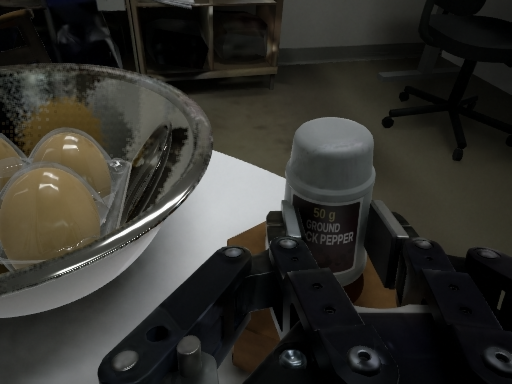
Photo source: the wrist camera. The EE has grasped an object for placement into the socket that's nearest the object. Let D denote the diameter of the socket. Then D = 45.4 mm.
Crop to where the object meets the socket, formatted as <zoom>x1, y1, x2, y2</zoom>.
<zoom>170, 84, 470, 384</zoom>
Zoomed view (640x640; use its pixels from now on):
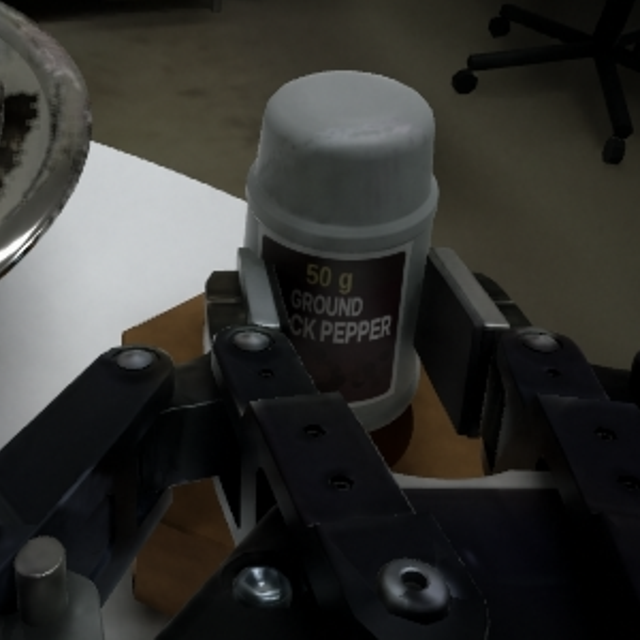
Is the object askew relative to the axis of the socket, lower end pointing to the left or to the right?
Right
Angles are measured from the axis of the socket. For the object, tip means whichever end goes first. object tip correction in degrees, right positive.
-6.2
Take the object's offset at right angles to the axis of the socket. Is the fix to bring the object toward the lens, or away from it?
Toward the lens, 7.0 mm.
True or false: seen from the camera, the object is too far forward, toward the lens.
False
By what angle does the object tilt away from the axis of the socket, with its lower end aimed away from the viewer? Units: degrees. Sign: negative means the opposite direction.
-1.3
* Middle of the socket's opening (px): (315,400)
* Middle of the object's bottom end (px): (322,364)
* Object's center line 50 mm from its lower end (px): (340,188)
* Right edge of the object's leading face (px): (417,385)
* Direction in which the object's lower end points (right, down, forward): [0.03, 0.81, 0.59]
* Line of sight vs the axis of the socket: 40.6°
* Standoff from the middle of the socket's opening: 4.9 mm
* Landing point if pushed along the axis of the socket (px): (318,378)
